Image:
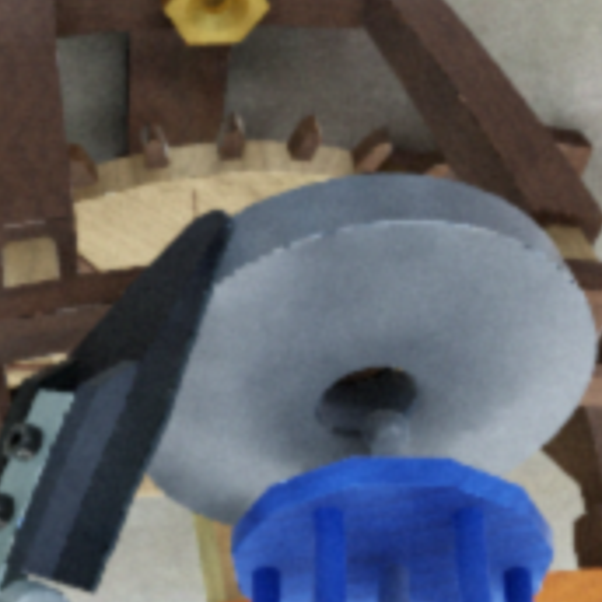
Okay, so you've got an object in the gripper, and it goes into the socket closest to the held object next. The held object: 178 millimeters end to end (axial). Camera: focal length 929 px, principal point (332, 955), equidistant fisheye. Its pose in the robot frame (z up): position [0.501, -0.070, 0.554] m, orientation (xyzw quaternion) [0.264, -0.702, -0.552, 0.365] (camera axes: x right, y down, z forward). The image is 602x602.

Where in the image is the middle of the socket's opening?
(370, 403)
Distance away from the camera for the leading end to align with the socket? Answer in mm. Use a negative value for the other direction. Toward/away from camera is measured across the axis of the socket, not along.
-2.9
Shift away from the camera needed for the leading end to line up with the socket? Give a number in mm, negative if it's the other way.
-2.9
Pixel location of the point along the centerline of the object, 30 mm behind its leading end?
(392, 560)
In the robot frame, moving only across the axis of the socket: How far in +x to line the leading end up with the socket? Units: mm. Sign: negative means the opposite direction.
3.3
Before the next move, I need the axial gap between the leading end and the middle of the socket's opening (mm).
1.0 mm
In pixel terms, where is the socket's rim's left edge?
(321, 418)
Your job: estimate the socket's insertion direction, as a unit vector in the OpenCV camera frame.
[-0.22, -0.97, 0.12]
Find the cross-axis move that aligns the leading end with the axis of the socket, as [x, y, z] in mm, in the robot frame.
[3.3, 0.4, 0.0]
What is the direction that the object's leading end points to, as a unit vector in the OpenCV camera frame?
[-0.01, -1.00, 0.09]
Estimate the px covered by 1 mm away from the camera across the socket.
3.6
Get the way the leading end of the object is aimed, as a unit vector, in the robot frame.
[-0.10, -0.18, -0.98]
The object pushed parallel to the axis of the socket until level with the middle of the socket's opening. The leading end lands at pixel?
(383, 409)
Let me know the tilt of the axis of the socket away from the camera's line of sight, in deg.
50°
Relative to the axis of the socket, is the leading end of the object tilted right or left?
right
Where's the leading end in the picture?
(384, 414)
